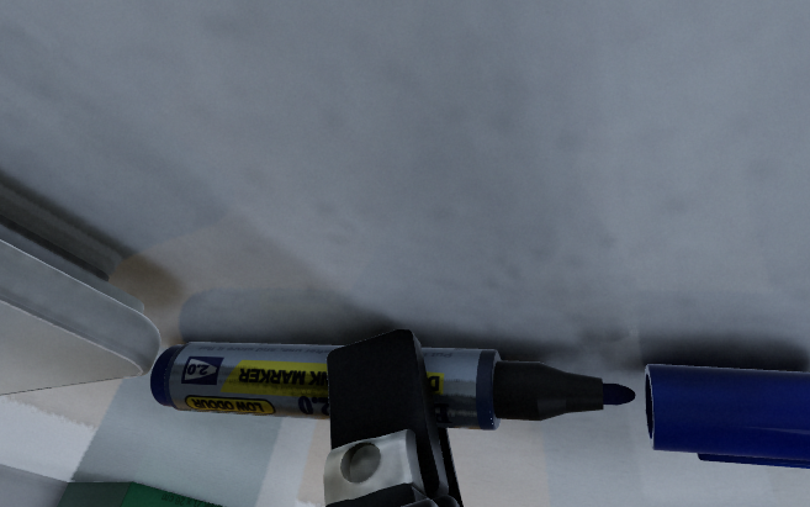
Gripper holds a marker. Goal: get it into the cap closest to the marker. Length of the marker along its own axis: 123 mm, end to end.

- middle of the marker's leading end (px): [635, 395]
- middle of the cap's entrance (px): [649, 405]
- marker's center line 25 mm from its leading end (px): [522, 390]
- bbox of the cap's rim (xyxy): [645, 373, 653, 439]
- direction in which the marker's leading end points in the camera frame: [0.97, -0.04, -0.25]
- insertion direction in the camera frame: [0.97, -0.03, -0.25]
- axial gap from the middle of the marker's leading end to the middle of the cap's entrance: 2.7 mm
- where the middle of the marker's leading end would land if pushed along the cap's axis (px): [648, 395]
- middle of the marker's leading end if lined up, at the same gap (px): [636, 405]
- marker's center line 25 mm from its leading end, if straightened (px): [522, 388]
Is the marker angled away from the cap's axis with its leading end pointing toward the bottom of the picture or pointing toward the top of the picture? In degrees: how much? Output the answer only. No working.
1° up
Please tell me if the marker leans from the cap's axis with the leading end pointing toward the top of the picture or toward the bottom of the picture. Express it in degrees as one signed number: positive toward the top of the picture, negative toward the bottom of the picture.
+1
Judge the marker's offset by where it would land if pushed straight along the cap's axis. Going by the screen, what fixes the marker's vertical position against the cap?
Bring it lower
